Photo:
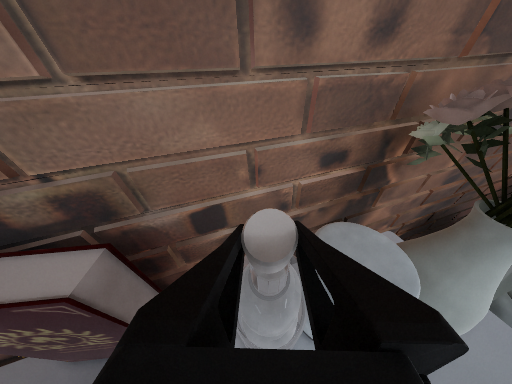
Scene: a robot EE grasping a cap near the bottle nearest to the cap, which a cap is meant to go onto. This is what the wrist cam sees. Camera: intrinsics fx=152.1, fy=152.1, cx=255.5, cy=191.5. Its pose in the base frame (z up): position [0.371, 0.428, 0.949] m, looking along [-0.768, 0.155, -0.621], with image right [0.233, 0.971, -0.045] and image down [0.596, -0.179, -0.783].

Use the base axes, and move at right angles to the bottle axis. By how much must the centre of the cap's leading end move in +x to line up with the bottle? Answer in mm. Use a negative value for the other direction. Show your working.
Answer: Move right ≈ 0.3 mm, along [0.31, 0.95, 0.00]
Move away from the camera ≈ -6.0 mm, along [-0.95, 0.31, 0.00]
x: 0.3 × 0.31 + -6.0 × -0.95 = 5.8 mm
=> 5.8

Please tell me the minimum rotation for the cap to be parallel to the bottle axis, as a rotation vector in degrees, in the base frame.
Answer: [-5, -16, 0]

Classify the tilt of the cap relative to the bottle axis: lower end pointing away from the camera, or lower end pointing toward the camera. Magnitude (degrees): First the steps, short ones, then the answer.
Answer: If it were straight, the cap would be seen about 32° from end-on
It's seen about 15° from end-on
Its upper end leans 32 - 15 = 17° toward the camera, so its lower end points away from the camera
=> Away, 17°

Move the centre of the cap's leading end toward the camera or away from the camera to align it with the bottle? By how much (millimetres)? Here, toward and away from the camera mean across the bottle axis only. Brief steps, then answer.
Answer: Lower end at (269,246), bottle at (269,259)
Gap along the axis ≈ 8.4 mm
Pushed straight on, it lands at (268,252)
Its miss has a component of 7.2 px away from the camera
Scale that way ≈ 1.2 px/mm
Offset = 7.2 / 1.2 = 6.0 mm
=> Toward, 6.0 mm

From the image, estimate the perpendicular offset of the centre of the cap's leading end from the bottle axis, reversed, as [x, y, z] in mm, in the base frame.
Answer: [5.8, -1.6, 0.0]

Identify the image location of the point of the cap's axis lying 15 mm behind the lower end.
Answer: (269,240)

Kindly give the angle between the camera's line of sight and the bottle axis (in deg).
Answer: 28°

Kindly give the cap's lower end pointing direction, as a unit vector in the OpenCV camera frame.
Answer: [0.06, 0.56, 0.82]

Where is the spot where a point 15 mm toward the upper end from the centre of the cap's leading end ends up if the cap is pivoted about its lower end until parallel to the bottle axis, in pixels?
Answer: (269,234)
